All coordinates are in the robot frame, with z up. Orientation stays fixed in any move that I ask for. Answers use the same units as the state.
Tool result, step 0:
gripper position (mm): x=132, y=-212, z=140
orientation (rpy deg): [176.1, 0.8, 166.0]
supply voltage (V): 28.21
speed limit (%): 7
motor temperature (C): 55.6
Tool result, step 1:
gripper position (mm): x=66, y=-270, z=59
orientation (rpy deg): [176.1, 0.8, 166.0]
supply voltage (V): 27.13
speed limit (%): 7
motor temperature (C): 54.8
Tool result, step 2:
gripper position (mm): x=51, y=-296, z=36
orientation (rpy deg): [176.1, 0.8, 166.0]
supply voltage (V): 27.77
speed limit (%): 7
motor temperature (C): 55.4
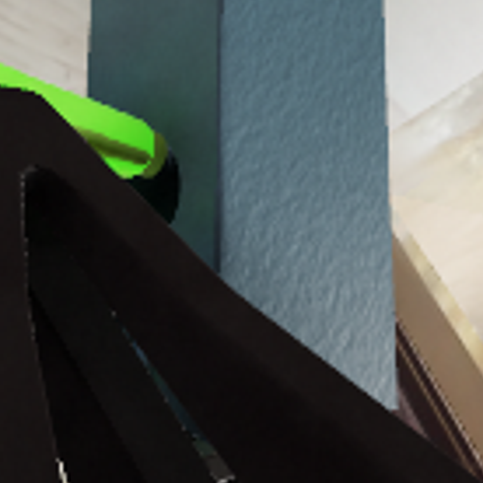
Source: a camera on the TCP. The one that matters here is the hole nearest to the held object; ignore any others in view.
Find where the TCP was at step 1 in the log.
x=66, y=-270, z=59
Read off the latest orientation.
[176.1, 0.8, 166.0]
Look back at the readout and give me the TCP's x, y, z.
x=51, y=-296, z=36
